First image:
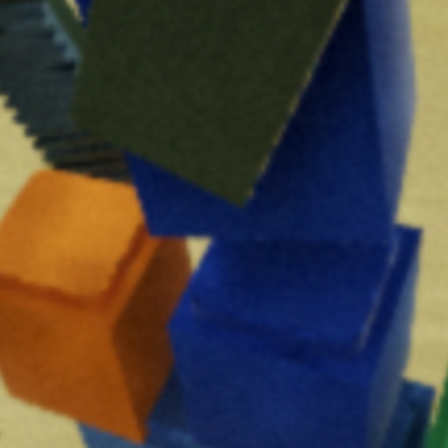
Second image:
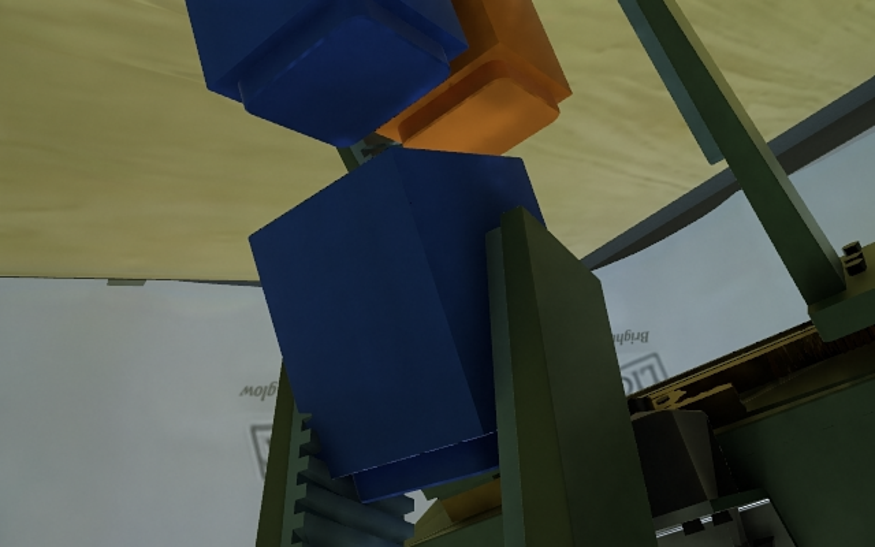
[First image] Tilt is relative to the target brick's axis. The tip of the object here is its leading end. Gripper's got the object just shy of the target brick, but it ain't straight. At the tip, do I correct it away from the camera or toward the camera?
Away

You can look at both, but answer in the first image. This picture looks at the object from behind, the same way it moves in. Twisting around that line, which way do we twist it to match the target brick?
Clockwise.

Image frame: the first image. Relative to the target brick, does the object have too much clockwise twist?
No.

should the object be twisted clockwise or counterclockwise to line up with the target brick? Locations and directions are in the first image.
clockwise

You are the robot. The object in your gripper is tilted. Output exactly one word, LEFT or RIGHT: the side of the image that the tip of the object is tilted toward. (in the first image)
RIGHT

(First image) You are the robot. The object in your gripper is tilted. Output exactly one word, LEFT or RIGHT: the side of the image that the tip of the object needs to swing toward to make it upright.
LEFT

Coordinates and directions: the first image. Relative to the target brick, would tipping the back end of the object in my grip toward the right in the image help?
Yes
